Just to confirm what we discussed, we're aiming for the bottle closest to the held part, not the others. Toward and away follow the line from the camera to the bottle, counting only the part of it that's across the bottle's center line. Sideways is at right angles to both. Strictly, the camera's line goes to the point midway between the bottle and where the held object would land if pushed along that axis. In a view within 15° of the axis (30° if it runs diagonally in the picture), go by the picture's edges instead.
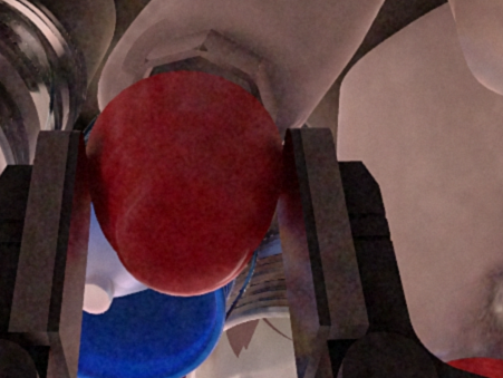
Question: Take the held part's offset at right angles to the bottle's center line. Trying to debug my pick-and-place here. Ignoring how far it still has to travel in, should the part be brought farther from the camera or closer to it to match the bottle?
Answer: Closer
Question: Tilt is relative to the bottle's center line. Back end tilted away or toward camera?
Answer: toward
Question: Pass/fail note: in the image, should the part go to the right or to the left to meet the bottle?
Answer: To the left
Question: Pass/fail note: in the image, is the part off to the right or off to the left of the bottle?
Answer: Off to the right
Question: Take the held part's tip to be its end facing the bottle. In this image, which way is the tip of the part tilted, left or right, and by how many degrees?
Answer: Left, 9 degrees
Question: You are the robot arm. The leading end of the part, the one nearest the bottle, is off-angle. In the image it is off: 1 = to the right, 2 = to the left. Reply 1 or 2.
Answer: 2
